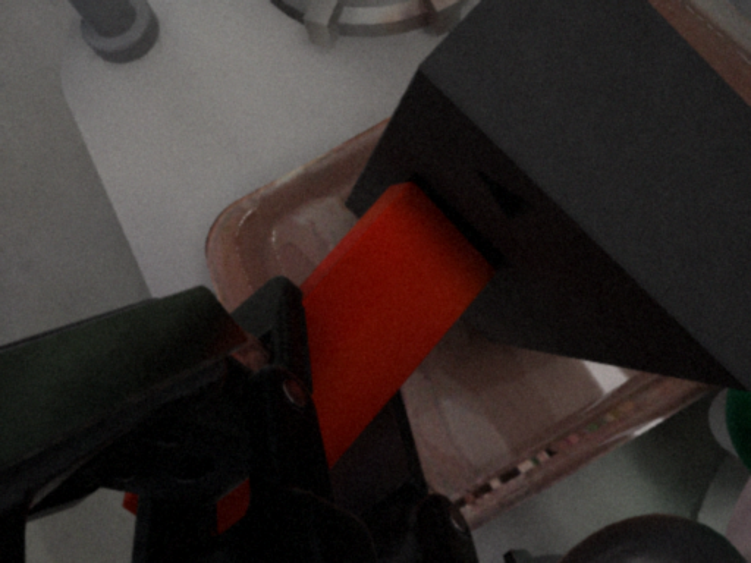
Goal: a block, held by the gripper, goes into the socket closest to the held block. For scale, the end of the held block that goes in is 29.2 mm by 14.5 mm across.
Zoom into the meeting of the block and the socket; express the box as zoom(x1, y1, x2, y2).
zoom(300, 140, 590, 430)
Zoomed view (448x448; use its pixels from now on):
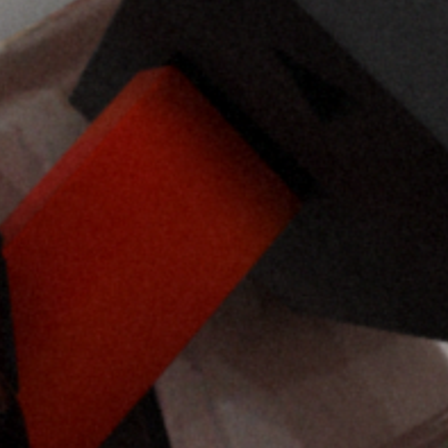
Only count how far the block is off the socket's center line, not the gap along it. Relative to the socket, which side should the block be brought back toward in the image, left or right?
Right
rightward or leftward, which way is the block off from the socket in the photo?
leftward
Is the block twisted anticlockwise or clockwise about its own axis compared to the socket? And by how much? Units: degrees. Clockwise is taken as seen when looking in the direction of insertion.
12° clockwise
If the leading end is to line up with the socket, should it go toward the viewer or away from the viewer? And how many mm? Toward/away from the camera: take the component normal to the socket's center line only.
0.0 mm
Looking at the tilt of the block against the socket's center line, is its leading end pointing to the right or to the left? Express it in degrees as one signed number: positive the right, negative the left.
-1
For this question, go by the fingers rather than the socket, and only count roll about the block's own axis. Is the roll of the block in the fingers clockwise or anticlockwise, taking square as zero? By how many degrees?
9° anticlockwise
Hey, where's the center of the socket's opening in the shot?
(240, 130)
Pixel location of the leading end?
(222, 134)
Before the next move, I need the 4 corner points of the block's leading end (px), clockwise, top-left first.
(139, 68), (174, 62), (308, 204), (262, 196)
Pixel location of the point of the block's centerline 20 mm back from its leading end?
(134, 235)
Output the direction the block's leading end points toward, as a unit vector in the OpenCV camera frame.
[0.65, -0.74, 0.13]
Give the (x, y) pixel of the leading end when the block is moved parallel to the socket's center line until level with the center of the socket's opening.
(232, 123)
